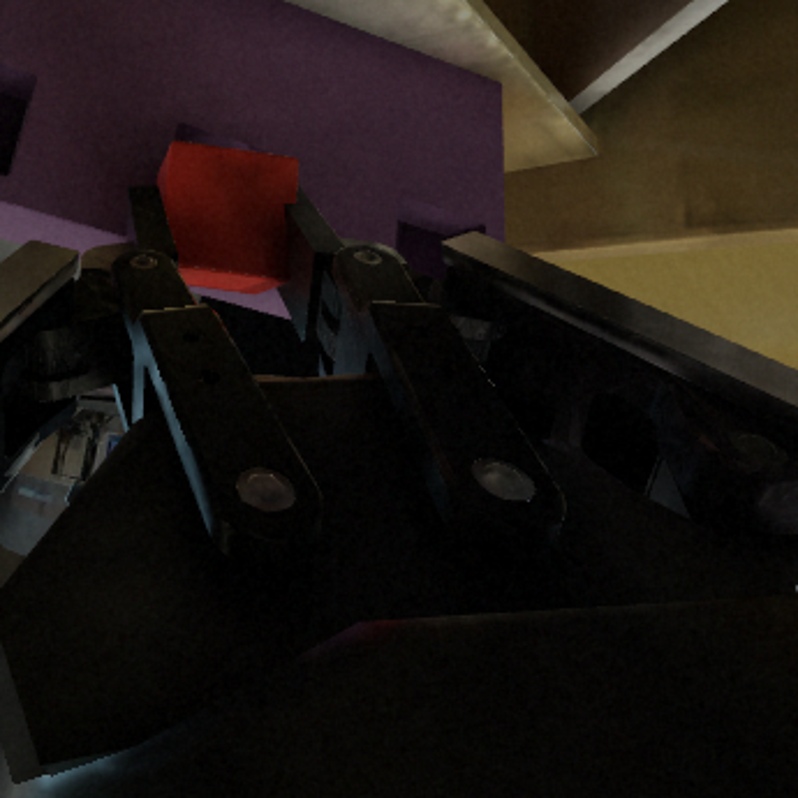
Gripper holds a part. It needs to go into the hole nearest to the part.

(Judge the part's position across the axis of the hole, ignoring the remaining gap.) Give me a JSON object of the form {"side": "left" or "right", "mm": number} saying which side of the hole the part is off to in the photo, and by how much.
{"side": "left", "mm": 7.8}

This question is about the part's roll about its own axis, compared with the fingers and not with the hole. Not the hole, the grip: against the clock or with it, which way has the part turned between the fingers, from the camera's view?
with

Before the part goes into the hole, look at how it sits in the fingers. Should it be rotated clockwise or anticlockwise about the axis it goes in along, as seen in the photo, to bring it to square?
It should be rotated anticlockwise.

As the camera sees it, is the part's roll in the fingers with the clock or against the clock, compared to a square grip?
with the clock

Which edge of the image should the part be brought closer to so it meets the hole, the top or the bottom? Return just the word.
top

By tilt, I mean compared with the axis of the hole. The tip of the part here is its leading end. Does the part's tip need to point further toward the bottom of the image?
Yes

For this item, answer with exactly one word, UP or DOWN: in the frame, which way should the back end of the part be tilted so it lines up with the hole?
UP

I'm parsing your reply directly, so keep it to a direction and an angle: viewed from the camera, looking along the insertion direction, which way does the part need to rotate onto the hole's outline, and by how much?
clockwise 5°

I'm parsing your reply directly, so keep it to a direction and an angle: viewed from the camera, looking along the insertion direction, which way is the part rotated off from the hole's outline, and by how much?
counterclockwise 5°

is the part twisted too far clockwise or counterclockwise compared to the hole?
counterclockwise

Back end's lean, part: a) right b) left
b
